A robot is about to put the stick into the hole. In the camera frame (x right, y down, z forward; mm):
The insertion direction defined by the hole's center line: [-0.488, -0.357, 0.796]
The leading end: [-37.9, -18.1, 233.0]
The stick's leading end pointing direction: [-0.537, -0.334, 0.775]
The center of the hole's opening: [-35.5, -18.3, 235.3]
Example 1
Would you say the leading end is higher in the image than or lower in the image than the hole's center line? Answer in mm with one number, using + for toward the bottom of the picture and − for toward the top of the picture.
-0.7
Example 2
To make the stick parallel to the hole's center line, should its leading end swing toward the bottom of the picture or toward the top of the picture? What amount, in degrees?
1° up
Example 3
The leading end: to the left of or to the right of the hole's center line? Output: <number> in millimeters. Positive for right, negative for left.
-3.2
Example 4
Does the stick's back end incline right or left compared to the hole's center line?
Right
